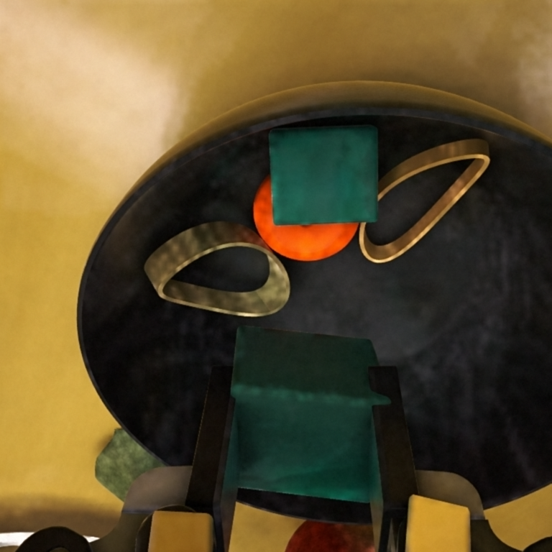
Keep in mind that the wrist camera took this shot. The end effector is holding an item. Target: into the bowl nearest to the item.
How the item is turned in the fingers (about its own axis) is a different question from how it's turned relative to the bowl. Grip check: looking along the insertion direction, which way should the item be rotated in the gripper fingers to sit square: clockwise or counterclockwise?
Counterclockwise
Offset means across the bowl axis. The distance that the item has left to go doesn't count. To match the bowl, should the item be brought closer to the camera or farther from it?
Farther
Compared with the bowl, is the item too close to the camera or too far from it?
Too close
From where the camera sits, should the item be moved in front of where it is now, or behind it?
behind
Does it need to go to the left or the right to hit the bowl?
right
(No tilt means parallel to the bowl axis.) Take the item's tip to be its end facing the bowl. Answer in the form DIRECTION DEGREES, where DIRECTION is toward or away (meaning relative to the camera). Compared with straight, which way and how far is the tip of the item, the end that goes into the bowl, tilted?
away 13
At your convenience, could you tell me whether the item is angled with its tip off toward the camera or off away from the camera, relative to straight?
Away
